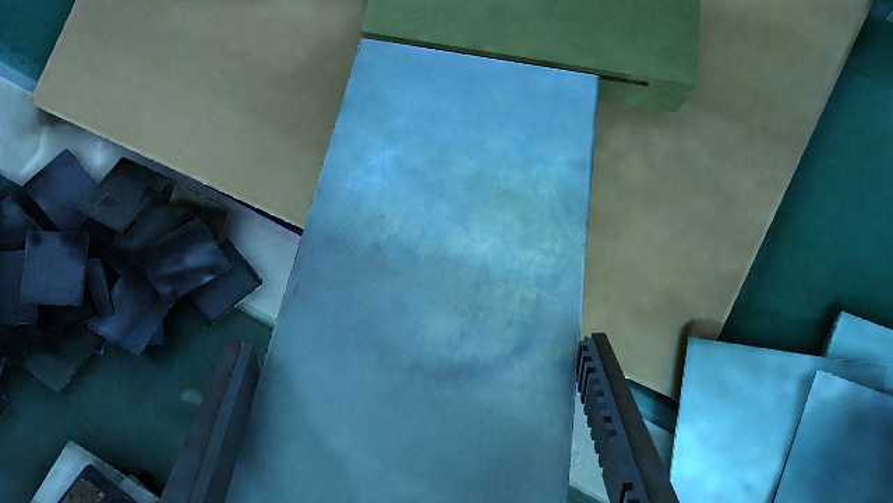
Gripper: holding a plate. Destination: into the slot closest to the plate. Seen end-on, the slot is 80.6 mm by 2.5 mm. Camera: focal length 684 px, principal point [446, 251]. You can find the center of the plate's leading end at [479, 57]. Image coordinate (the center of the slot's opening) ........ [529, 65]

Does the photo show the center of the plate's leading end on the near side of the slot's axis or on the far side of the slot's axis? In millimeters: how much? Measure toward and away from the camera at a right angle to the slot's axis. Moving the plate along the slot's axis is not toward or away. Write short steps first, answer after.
Leading end at [479, 57], slot at [529, 65]
Gap along the axis ≈ 3.3 mm
Pushed straight in, it lands at [481, 49]
Its miss has a component of 8.5 px to the near side
Scale that way ≈ 1.85 px/mm
Offset = 8.5 / 1.85 = 4.6 mm
Final answer: Near side, 4.6 mm

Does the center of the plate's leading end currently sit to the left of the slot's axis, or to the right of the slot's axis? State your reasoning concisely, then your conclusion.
Leading end at [479, 57], slot at [529, 65]
Gap along the axis ≈ 3.3 mm
Pushed straight in, it lands at [481, 49]
Its miss has a component of 49.9 px left
Scale that way ≈ 3.0 px/mm
Offset = 49.9 / 3.0 = 16.6 mm
Final answer: Left

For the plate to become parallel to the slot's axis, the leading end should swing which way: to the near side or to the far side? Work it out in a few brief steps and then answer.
If it were straight, the plate would be seen about 54° from end-on
It's seen about 46° from end-on
Its tail end leans 54 - 46 = 8° to the near side, so its leading end points to the far side
Final answer: Near side

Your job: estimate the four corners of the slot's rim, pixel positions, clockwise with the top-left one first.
[411, 44], [649, 82], [647, 86], [411, 48]

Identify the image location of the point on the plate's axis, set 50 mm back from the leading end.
[456, 183]
